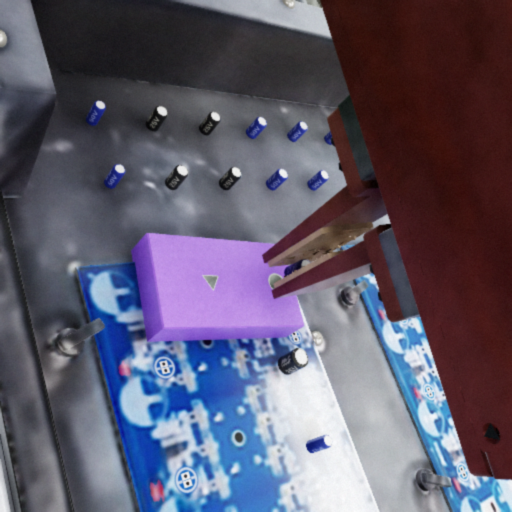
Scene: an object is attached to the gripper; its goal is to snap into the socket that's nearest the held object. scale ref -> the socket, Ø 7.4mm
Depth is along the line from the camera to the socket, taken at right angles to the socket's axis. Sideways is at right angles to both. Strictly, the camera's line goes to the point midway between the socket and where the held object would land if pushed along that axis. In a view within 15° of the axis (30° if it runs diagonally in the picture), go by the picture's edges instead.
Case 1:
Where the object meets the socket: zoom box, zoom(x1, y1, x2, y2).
zoom(250, 230, 350, 330)
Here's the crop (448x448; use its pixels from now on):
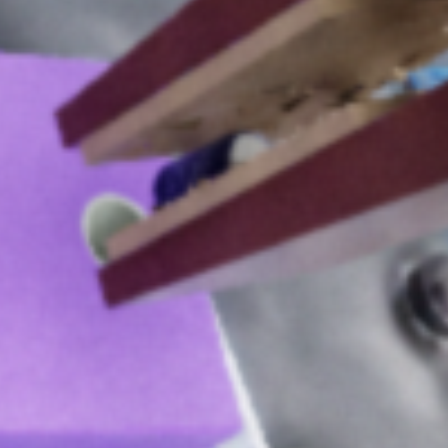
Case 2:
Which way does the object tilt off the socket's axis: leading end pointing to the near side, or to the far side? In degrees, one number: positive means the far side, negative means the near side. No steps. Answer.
+6.4
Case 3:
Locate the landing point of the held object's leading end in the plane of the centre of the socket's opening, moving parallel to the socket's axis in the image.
(122, 238)
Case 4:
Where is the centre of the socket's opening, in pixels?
(121, 237)
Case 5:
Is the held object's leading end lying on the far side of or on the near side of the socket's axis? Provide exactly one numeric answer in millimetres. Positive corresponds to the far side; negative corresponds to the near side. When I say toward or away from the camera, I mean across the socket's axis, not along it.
-0.1
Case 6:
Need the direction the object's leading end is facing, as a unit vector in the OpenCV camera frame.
[-0.53, 0.31, 0.79]
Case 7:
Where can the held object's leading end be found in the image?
(178, 197)
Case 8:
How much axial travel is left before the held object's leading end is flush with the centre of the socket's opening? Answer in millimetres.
8.7 mm
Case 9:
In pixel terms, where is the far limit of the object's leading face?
(201, 182)
